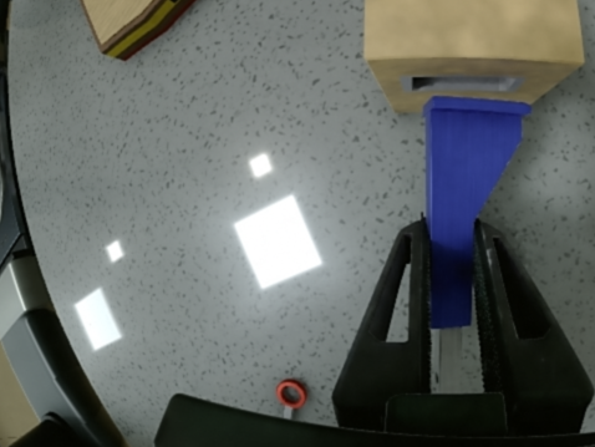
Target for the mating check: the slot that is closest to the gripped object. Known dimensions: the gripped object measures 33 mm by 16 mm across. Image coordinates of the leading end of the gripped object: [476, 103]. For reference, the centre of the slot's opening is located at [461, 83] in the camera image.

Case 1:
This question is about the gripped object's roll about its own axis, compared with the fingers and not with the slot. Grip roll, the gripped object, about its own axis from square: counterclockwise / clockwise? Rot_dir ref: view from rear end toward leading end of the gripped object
clockwise
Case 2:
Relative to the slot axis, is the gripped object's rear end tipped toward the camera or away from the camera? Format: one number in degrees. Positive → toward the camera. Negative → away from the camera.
0
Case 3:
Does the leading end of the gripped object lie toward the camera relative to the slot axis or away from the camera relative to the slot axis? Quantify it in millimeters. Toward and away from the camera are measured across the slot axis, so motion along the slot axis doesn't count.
toward, 1.2 mm
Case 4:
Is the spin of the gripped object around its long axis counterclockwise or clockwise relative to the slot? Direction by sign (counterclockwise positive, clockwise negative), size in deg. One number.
-12
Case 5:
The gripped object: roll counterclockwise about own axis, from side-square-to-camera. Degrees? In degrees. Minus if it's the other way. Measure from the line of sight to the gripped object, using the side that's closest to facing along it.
-20
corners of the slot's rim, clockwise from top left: [409, 77], [516, 78], [506, 91], [412, 90]
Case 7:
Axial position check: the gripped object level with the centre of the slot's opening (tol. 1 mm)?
no
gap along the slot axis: 7.3 mm
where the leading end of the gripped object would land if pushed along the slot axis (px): [475, 82]
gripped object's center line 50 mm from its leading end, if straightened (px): [478, 254]
